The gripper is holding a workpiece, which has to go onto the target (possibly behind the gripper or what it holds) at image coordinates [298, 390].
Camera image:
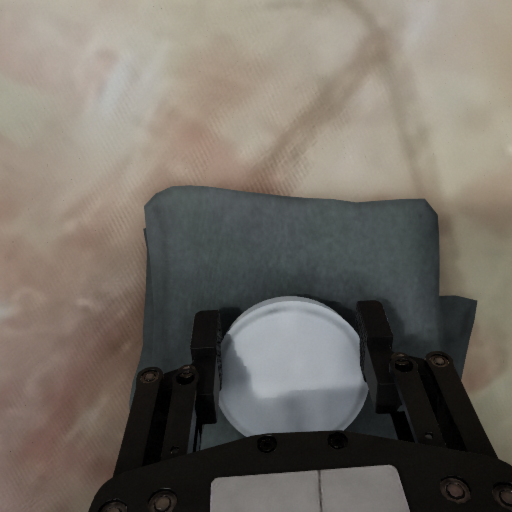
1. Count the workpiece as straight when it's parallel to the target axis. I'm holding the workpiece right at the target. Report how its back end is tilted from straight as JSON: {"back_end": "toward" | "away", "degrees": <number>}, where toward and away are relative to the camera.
{"back_end": "toward", "degrees": 3}

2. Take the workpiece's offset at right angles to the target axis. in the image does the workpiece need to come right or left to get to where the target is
right

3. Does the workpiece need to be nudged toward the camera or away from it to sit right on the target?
Away from it

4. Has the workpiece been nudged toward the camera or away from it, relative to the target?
Toward it

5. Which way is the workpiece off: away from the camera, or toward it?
toward
